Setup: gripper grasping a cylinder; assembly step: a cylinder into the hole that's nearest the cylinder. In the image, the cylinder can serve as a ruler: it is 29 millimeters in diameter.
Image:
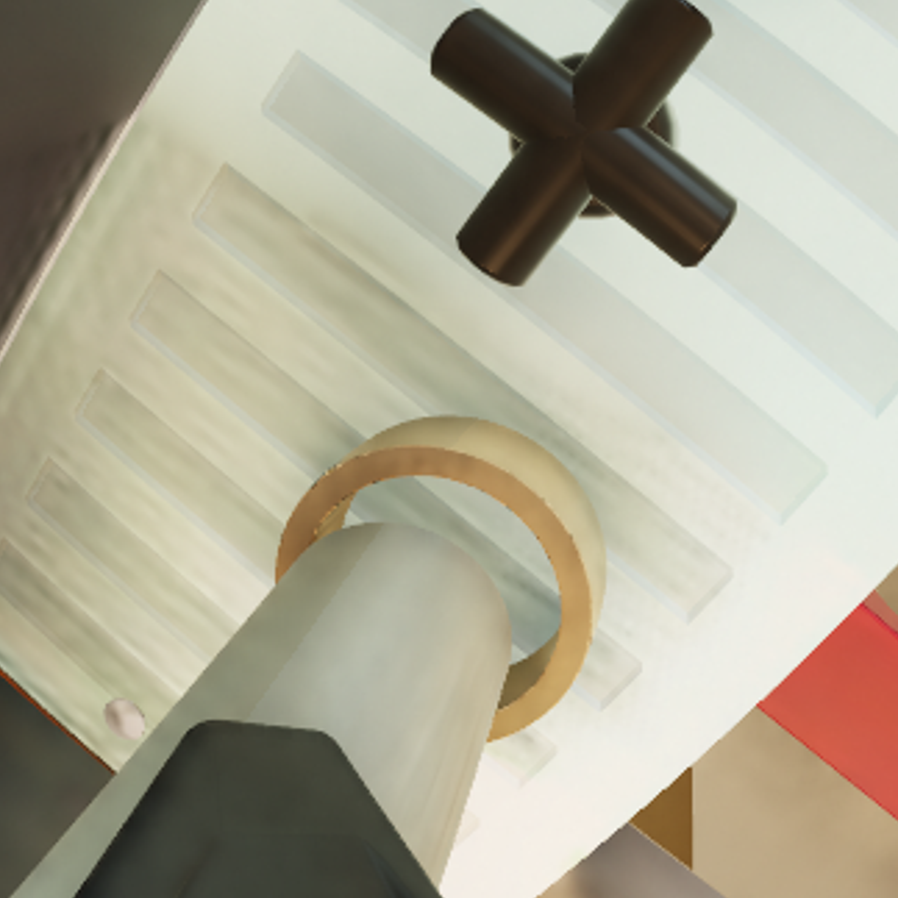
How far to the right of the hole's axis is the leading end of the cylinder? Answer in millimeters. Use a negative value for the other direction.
-3.2
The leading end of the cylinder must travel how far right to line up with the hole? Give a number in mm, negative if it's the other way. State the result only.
3.2
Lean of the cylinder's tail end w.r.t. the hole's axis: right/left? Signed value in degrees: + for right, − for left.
4
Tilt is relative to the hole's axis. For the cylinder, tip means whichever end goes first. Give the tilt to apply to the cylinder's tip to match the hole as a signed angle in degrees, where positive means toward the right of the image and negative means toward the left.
+4°
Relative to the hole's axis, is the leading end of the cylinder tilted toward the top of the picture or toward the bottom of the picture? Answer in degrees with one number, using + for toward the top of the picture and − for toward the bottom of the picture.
1
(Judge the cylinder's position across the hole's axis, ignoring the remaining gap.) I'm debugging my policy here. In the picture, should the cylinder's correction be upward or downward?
Upward
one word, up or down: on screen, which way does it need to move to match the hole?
up
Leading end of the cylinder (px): [392, 633]
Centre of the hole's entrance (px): [427, 605]
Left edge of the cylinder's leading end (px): [277, 620]
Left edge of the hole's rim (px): [301, 587]
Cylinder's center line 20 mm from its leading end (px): [347, 716]
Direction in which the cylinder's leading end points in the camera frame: [0.26, -0.24, 0.93]
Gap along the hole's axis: 4.0 mm
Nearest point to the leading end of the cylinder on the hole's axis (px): [418, 618]
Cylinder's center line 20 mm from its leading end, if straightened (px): [335, 712]
